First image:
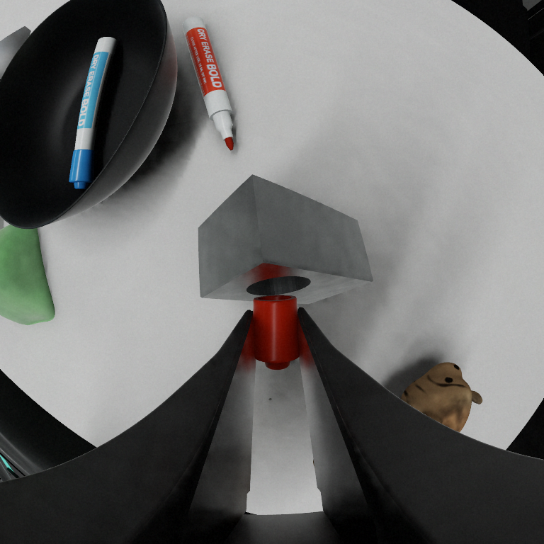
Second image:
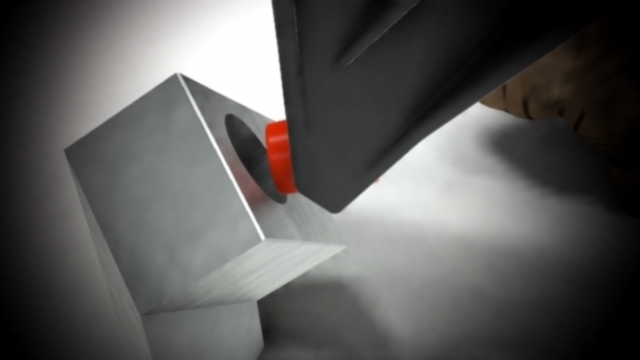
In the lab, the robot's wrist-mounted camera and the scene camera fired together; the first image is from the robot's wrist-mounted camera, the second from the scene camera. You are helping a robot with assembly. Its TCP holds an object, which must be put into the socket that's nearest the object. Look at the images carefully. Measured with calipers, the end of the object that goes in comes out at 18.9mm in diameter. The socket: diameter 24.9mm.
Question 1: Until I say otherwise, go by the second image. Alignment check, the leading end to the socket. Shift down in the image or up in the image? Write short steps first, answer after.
Leading end at (274, 159), socket at (256, 158)
Gap along the axis ≈ 3.7 mm
Pushed straight in, it lands at (261, 167)
Its miss has a component of 10.0 px down in the image
Scale that way ≈ 4.27 px/mm
Offset = 10.0 / 4.27 = 2.3 mm
So: Up
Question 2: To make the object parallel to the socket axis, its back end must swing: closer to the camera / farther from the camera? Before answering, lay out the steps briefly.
If it were straight, the object would be seen about 76° from end-on
It's seen about 81° from end-on
Its back end leans 81 - 76 = 5° farther from the camera, so its leading end points closer to the camera
So: Closer
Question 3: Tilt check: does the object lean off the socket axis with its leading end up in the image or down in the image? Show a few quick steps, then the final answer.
Leading end at (274, 159)
10 mm back along its center line: (316, 151)
If it were straight, that would be at (309, 136)
The difference has a component of 15.8 px down in the image
At about 4.34 px/mm, that's 15.8 / 4.34 = 3.6 mm
Its back end leans asin(3.6 / 10) = 21° that way, so its leading end points up in the image
So: Up
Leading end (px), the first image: (274, 297)
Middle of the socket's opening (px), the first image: (278, 286)
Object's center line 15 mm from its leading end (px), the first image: (276, 335)
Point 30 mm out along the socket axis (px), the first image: (289, 365)
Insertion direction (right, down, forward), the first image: [-0.13, -0.94, 0.32]
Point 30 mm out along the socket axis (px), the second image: (364, 89)
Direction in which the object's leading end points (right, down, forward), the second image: [-0.98, 0.18, 0.11]
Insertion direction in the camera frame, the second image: [-0.83, 0.52, 0.20]
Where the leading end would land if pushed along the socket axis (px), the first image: (273, 288)
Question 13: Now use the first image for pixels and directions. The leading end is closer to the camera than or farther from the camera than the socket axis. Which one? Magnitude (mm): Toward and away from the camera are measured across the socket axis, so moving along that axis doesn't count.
1.6 mm farther
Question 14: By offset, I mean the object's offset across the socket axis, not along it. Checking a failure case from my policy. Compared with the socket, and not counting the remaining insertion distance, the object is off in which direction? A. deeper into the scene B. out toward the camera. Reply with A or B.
A
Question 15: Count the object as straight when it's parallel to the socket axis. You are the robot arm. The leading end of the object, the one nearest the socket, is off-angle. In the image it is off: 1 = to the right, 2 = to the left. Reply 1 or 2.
1
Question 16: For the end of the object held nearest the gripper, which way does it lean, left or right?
left
